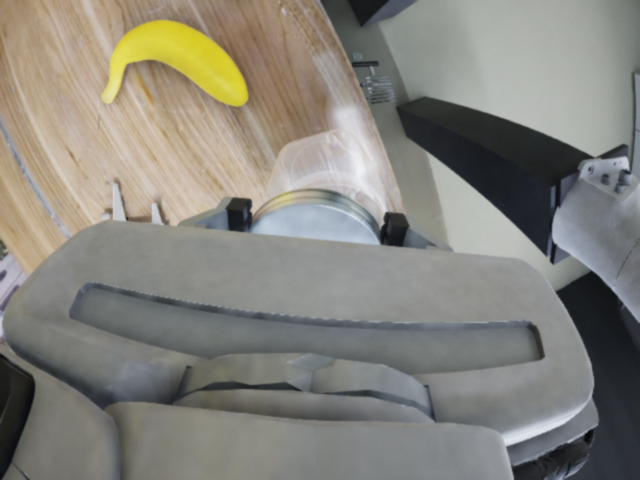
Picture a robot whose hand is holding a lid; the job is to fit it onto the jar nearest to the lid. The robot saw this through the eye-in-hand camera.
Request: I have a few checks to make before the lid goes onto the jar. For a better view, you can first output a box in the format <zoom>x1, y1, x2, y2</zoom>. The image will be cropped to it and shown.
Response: <zoom>190, 140, 470, 420</zoom>
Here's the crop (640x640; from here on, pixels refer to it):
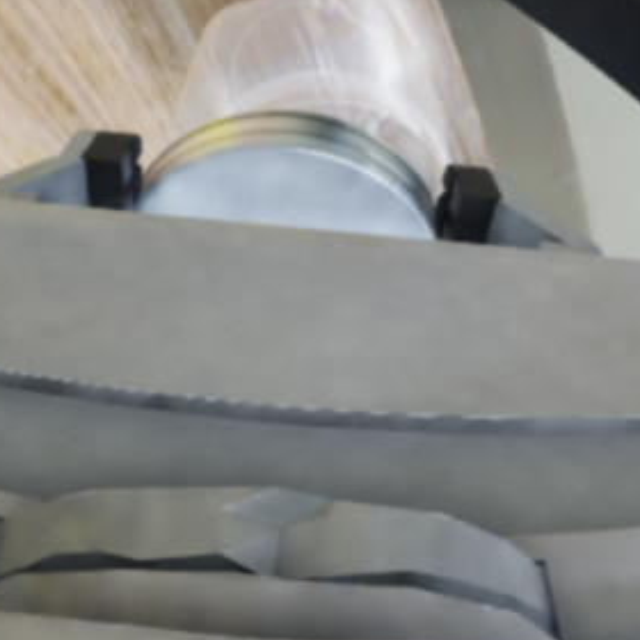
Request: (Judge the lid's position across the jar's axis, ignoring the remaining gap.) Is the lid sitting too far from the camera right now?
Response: No
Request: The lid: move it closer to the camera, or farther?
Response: Farther
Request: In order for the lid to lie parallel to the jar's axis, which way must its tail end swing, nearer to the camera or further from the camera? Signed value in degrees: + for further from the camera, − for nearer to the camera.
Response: -5
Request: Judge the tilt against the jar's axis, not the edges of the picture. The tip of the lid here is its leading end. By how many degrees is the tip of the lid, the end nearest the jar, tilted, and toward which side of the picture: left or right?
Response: 4° to the right
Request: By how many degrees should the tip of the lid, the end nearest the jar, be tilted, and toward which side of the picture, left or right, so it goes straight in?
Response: 4° to the left
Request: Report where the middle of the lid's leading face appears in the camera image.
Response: (283, 249)
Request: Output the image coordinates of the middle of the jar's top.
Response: (325, 223)
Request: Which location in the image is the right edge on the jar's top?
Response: (457, 215)
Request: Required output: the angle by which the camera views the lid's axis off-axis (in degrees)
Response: 40°
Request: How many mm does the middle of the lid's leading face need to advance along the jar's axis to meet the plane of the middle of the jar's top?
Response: 13.3 mm
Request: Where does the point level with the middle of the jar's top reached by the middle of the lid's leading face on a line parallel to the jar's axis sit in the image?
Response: (282, 222)
